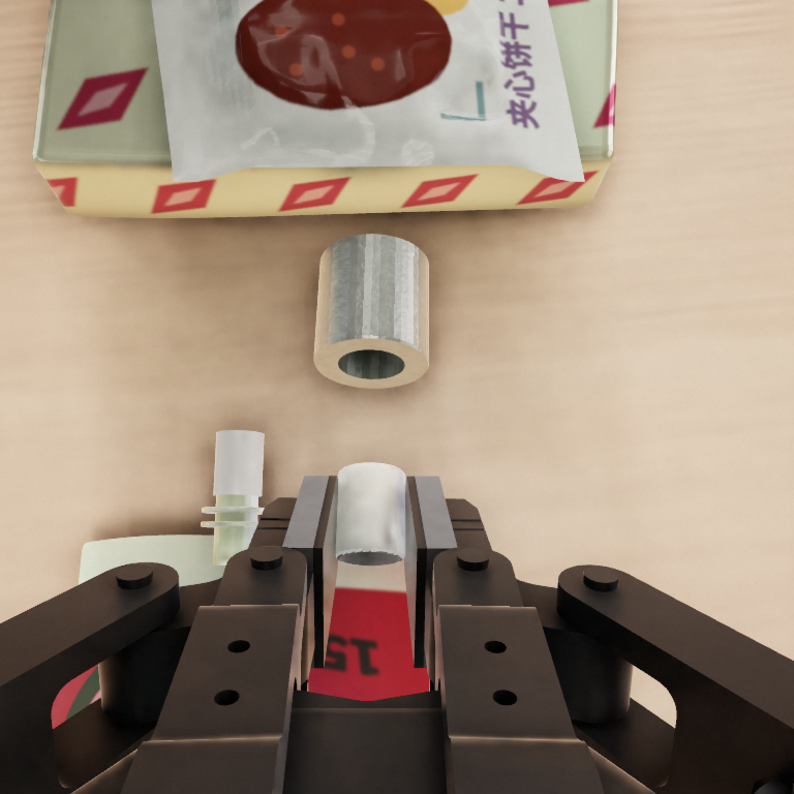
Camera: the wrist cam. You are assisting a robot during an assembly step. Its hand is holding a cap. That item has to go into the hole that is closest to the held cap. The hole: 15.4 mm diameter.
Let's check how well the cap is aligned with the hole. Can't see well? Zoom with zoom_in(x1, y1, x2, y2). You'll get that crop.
zoom_in(200, 270, 570, 640)
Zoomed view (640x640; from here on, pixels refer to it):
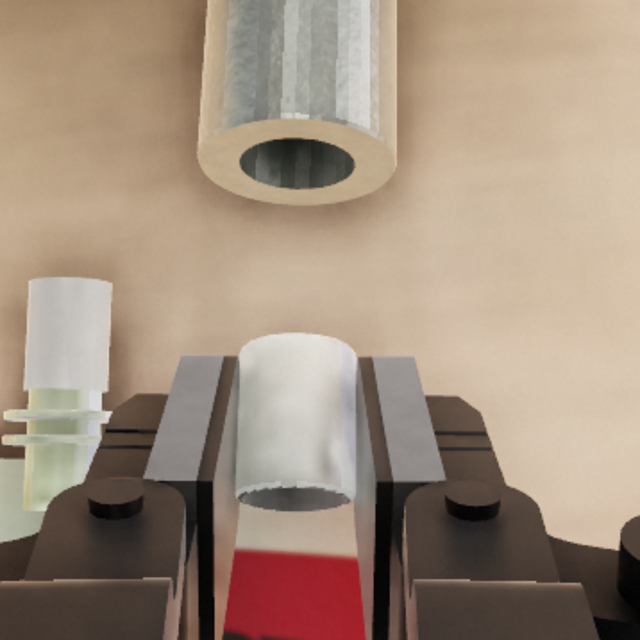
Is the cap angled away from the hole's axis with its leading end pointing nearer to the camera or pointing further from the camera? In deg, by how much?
1 degree further
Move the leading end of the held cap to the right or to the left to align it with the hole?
left
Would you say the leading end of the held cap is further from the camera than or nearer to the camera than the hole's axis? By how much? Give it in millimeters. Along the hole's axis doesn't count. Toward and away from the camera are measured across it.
1.9 mm nearer
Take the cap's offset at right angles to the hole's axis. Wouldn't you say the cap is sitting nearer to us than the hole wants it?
Yes
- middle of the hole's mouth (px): [297, 164]
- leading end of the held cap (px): [297, 350]
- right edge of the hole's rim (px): [355, 166]
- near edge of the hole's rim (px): [298, 138]
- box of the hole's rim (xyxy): [238, 138, 355, 189]
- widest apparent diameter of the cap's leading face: 118 px
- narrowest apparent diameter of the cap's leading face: 39 px
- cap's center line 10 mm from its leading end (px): [296, 428]
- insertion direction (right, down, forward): [0.02, -0.92, 0.40]
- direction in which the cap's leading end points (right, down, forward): [0.01, -0.91, 0.42]
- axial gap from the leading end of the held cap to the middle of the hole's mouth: 26.6 mm
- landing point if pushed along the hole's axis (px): [303, 158]
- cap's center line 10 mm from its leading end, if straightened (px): [295, 429]
